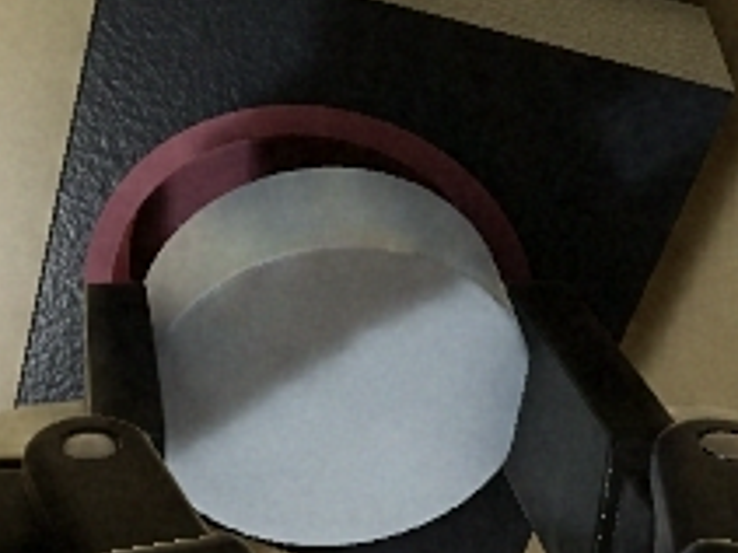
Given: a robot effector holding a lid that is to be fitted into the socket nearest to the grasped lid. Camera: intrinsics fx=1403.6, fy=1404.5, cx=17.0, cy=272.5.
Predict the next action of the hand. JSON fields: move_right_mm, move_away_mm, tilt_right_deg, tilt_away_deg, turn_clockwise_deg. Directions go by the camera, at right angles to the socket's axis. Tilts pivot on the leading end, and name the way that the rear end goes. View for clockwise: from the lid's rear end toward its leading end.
{"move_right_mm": -2.1, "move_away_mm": 3.6, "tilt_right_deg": -16, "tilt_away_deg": -4, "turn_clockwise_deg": 0}
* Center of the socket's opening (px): (299, 316)
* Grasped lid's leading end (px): (315, 322)
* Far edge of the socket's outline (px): (255, 469)
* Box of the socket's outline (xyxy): [111, 134, 504, 479]
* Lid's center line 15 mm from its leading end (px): (331, 399)
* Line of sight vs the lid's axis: 36.7°
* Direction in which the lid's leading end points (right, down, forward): [0.05, -0.56, 0.83]
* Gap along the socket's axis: 6.7 mm
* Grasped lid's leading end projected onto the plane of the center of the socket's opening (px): (322, 297)
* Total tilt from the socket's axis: 16.4°
